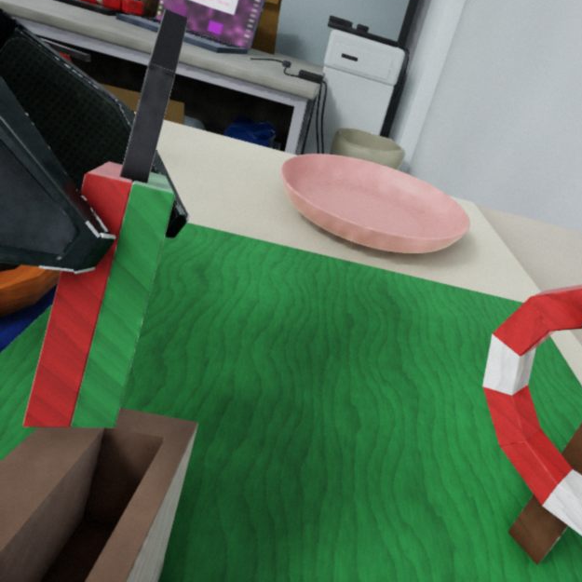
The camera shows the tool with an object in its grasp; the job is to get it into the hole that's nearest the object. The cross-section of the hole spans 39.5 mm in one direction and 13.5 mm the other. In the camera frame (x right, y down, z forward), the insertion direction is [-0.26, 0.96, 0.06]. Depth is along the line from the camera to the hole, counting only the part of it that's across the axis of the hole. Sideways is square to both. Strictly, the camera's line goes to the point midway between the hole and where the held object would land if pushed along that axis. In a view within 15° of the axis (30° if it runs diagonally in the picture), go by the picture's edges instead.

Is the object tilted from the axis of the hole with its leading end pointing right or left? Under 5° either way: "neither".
neither

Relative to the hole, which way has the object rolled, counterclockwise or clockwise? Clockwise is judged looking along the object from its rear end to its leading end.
Counterclockwise

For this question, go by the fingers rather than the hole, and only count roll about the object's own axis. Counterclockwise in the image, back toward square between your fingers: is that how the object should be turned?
No

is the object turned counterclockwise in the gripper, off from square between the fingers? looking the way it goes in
yes

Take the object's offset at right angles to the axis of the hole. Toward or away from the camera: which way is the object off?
Away from the camera

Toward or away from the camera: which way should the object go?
Toward the camera

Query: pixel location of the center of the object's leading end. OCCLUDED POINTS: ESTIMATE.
(86, 369)

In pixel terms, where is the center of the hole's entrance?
(94, 491)

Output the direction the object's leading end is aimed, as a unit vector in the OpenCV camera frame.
[-0.27, 0.96, 0.05]

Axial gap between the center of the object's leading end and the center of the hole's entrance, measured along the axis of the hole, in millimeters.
21 mm

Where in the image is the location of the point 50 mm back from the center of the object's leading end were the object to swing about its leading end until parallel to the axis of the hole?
(148, 109)

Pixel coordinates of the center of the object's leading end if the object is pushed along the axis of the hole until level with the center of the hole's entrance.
(61, 472)
